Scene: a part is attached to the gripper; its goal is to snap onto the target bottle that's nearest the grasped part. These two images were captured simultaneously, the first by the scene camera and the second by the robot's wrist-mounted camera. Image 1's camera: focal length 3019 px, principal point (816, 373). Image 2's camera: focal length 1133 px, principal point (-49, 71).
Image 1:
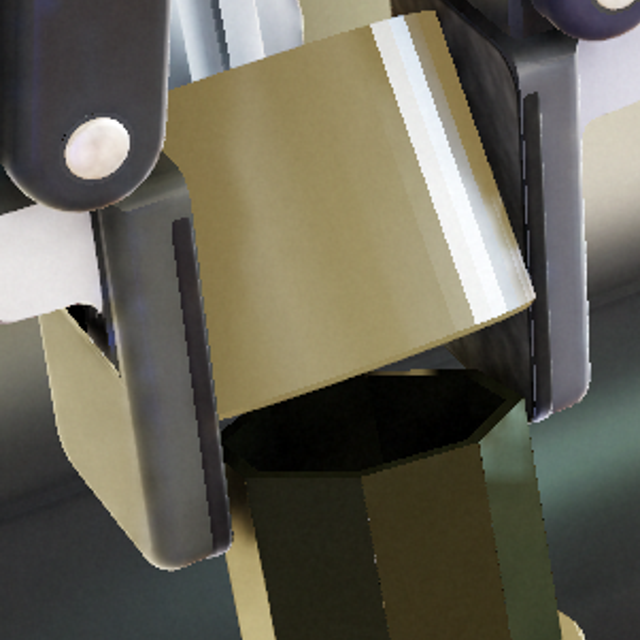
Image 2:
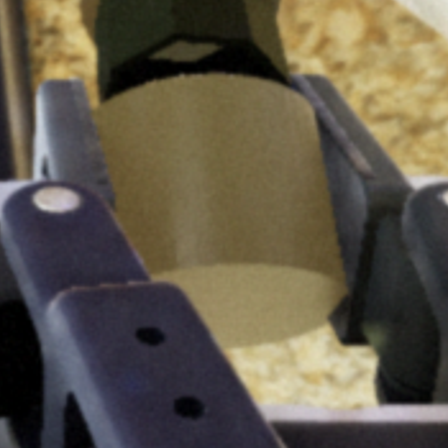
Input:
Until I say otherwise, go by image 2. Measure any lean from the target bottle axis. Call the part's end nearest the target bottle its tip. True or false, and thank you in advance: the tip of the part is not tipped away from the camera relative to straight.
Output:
True

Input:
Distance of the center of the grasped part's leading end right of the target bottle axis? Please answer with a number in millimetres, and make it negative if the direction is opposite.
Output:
-0.5

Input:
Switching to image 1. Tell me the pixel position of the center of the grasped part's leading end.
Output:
(355, 365)

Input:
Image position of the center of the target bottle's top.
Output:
(365, 421)

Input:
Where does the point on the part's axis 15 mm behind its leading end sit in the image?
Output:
(294, 194)

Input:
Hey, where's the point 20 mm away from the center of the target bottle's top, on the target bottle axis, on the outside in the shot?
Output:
(324, 191)

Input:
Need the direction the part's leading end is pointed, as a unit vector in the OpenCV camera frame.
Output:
[0.32, 0.94, 0.10]

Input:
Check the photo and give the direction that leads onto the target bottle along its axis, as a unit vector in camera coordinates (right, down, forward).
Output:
[0.12, 0.94, 0.33]

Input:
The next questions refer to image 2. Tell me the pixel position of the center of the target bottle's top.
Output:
(193, 104)

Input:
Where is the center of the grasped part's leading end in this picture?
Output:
(193, 131)

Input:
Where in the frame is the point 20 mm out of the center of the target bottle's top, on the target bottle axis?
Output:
(208, 212)

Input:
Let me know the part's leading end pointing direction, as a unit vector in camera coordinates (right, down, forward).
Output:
[0.00, -0.86, 0.52]

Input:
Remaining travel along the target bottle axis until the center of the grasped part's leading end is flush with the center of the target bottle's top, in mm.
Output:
4.6 mm

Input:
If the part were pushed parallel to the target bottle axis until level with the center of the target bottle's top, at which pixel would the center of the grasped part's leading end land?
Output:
(190, 108)

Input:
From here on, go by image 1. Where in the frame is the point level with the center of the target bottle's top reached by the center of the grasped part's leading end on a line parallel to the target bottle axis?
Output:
(365, 418)
